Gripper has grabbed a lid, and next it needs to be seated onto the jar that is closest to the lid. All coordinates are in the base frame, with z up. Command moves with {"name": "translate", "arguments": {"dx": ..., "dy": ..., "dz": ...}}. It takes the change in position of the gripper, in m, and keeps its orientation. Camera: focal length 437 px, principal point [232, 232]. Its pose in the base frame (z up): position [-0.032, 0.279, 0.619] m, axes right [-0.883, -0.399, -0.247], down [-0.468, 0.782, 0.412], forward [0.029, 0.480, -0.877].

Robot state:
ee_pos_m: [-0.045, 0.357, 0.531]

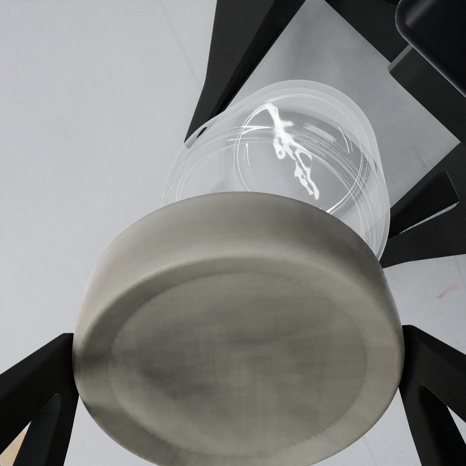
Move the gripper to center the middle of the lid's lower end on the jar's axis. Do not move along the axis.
{"name": "translate", "arguments": {"dx": 0.005, "dy": -0.010, "dz": 0.000}}
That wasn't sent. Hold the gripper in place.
{"name": "translate", "arguments": {"dx": 0.000, "dy": 0.000, "dz": 0.000}}
